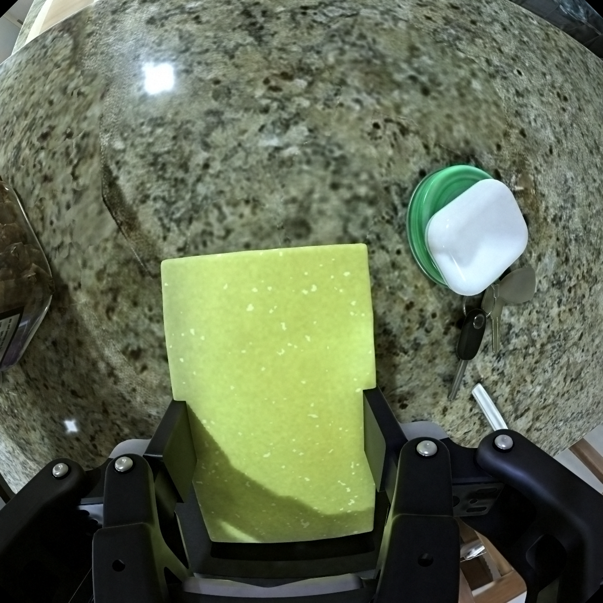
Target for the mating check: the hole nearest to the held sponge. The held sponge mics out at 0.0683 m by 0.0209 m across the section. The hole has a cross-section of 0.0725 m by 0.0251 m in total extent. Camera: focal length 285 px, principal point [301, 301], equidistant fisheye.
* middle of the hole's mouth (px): [291, 538]
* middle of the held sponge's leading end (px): [291, 527]
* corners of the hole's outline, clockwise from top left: [217, 517], [364, 511], [376, 551], [209, 557]
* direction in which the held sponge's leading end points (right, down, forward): [0.08, 1.00, 0.00]
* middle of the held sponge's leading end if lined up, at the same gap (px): [290, 528]
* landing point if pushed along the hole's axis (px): [292, 538]
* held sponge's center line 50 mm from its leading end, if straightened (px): [282, 448]

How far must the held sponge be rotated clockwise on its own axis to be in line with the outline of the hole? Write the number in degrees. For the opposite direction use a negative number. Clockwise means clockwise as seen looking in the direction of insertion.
1

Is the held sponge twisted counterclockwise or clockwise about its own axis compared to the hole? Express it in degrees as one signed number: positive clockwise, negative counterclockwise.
-1

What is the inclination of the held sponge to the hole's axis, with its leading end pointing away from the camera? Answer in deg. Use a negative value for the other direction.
-12

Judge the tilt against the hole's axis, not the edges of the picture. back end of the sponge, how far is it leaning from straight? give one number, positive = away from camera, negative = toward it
+12°

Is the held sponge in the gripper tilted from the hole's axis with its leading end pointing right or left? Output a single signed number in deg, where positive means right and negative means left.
1

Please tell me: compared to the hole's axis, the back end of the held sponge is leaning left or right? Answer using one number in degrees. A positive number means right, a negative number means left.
-1
